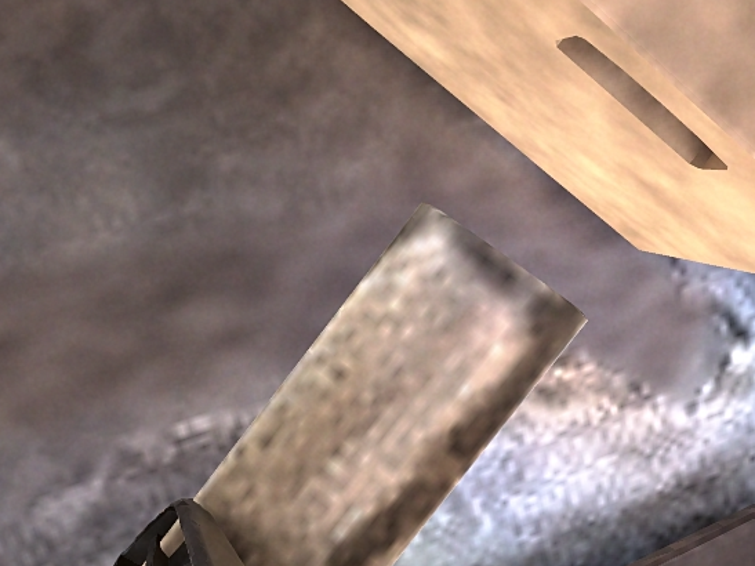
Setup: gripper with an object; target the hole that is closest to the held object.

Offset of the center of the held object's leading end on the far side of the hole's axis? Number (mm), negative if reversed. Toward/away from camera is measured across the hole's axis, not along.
1.9
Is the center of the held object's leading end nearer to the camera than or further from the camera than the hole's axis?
further
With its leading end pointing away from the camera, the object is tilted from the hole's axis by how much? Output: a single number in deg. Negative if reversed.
1
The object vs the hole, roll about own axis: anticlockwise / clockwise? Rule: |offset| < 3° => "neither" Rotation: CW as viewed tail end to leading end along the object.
anticlockwise
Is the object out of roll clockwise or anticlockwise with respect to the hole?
anticlockwise
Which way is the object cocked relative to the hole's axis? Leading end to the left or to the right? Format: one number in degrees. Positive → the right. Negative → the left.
0
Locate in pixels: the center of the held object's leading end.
[502, 259]
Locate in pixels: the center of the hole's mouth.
[642, 105]
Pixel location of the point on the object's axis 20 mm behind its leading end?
[392, 400]
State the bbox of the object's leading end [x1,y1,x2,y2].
[422, 200, 587, 319]
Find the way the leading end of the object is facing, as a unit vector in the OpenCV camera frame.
[0.60, -0.79, -0.07]
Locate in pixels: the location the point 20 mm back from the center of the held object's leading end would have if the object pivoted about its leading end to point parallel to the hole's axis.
[394, 401]
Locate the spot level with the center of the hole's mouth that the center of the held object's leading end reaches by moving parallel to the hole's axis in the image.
[624, 101]
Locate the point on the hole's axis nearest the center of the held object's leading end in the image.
[518, 267]
